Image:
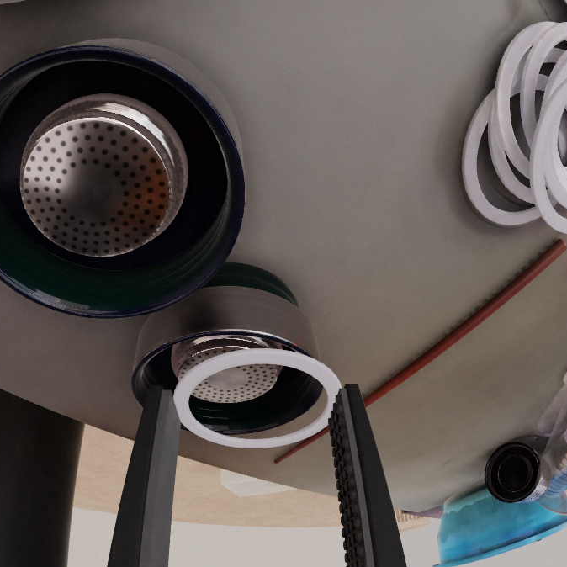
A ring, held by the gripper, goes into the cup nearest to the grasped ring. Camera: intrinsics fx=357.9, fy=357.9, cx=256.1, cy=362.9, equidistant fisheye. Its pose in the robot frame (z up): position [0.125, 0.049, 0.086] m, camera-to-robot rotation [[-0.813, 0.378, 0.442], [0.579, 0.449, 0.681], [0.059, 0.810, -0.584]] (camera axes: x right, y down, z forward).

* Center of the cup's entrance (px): (227, 395)
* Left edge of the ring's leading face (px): (174, 406)
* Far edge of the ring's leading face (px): (257, 444)
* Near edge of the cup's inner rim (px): (221, 335)
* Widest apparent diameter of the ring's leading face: 169 px
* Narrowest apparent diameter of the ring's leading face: 96 px
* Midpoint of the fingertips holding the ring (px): (254, 395)
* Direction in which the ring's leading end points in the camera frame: [-0.03, -0.76, 0.65]
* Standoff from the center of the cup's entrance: 4.2 mm
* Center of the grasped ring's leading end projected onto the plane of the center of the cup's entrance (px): (257, 394)
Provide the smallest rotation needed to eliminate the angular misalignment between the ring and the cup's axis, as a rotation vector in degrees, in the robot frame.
[-5, 2, 0]
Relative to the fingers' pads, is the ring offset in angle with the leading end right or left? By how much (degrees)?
Unclear from this view: probably between 37 degrees left and 4 degrees right. A closer look or another angle would help.
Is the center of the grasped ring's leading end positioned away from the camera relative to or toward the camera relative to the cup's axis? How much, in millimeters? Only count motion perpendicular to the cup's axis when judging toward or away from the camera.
Away, 0.4 mm
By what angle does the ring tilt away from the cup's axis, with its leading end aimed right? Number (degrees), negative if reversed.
1
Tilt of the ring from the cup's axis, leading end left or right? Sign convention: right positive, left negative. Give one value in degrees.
1
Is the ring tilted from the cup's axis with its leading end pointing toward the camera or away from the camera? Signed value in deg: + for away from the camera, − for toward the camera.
5
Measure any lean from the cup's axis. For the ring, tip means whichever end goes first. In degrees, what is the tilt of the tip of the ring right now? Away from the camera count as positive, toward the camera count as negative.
+5°
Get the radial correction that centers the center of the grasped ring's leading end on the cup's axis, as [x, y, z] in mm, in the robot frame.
[8.3, -6.6, 0.0]
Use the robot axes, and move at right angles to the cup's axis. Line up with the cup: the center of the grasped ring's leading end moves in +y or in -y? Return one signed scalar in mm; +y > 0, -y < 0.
-6.6
